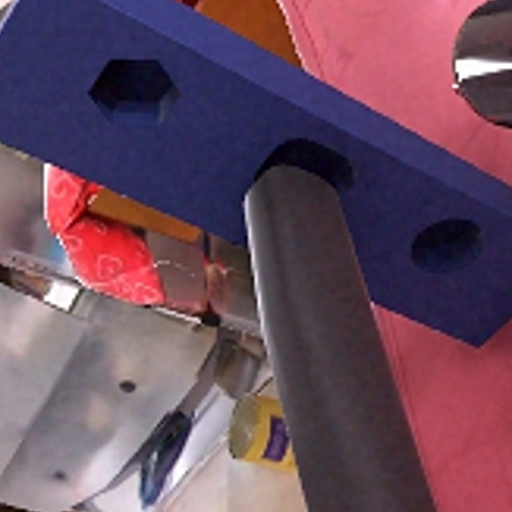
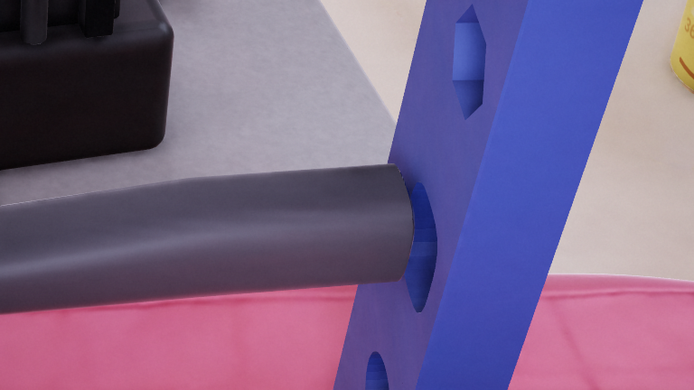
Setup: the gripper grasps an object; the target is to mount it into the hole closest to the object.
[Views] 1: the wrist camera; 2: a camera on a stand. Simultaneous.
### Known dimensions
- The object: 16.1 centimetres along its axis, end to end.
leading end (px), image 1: (290, 199)
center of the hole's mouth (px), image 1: (306, 177)
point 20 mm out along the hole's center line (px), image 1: (316, 228)
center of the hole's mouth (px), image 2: (418, 247)
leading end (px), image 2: (398, 222)
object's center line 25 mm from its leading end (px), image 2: (287, 230)
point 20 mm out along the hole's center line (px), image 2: (328, 250)
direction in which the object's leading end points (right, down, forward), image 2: [0.96, -0.06, 0.29]
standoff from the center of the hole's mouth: 4 mm
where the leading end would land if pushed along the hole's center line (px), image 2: (414, 222)
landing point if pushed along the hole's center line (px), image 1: (289, 190)

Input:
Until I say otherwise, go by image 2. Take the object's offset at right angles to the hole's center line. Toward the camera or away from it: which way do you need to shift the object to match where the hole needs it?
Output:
Toward

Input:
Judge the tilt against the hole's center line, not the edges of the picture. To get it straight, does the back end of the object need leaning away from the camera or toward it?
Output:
Away from the camera

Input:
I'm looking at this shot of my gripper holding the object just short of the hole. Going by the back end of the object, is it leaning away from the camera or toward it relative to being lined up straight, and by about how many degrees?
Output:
Toward the camera, 3°

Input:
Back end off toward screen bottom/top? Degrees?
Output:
Toward screen bottom, 2°

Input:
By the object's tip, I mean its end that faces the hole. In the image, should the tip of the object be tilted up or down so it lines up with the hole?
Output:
down

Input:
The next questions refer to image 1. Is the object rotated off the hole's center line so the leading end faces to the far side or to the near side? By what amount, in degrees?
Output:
3° to the far side

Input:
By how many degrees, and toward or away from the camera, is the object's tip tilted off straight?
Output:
3 degrees, away from the camera.

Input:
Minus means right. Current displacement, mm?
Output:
5 mm

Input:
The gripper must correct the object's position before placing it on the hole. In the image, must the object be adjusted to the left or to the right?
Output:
To the right
